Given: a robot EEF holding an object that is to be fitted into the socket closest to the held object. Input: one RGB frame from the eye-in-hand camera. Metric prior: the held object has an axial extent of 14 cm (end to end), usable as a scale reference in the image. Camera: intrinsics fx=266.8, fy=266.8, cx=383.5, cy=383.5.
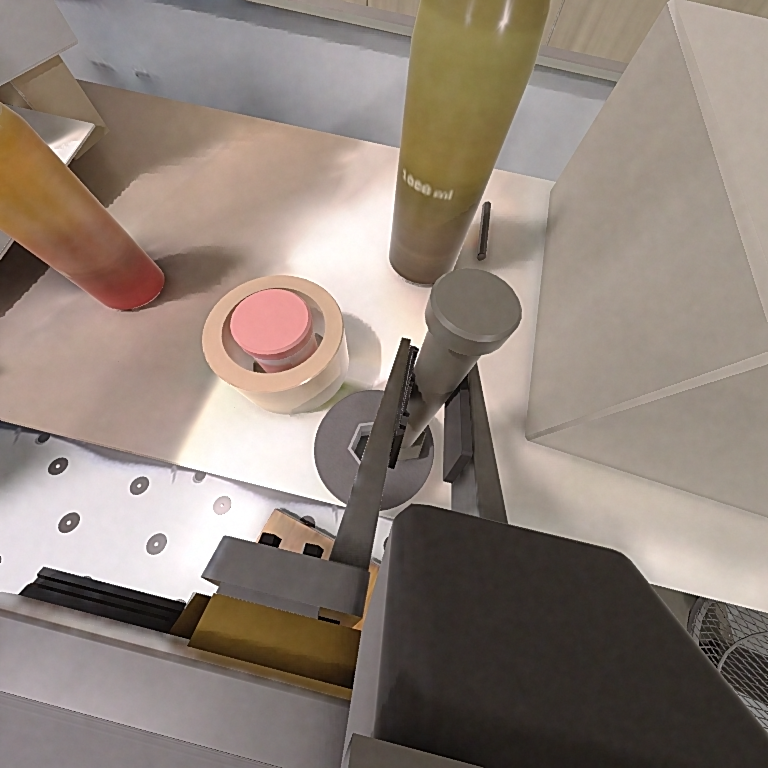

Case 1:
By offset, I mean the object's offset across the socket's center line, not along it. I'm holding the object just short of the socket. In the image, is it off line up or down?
up

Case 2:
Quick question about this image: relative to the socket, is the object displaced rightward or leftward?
It's displaced rightward.

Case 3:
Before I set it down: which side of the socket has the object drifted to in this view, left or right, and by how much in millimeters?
Right, 18 millimeters

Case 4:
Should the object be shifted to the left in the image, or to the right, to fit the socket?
It should be shifted to the left.
